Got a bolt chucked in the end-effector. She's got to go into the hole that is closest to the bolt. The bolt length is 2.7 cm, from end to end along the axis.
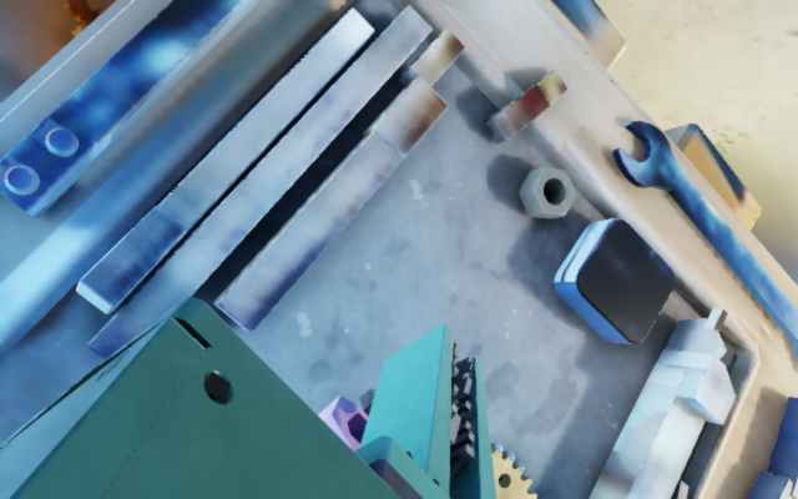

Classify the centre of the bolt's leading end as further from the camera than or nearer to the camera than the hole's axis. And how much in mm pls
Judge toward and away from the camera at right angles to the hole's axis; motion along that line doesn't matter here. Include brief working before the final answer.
Leading end at (370, 410), hole at (363, 431)
Gap along the axis ≈ 5.0 mm
Pushed straight in, it lands at (359, 420)
Its miss has a component of 4.4 px further from the camera
Scale that way ≈ 1.32 px/mm
Offset = 4.4 / 1.32 = 3.3 mm
Answer: Further, 3.3 mm
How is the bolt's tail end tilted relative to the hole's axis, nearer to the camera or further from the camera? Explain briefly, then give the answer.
If it were straight, the bolt would be seen about 67° from end-on
It's seen about 71° from end-on
Its tail end leans 71 - 67 = 4° further from the camera, so its leading end points nearer to the camera
Answer: Further
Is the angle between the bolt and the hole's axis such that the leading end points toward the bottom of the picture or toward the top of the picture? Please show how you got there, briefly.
Leading end at (370, 410)
10 mm back along its center line: (394, 392)
If it were straight, that would be at (392, 390)
The difference has a component of 2.3 px toward the bottom of the picture
At about 3.17 px/mm, that's 2.3 / 3.17 = 0.7 mm
Its tail end leans asin(0.7 / 10) = 4° that way, so its leading end points toward the top of the picture
Answer: Up
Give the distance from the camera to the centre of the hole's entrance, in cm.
19.7 cm
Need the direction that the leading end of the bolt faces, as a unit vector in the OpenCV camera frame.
[-0.77, 0.62, 0.14]
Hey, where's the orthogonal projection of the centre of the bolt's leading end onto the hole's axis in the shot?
(374, 422)
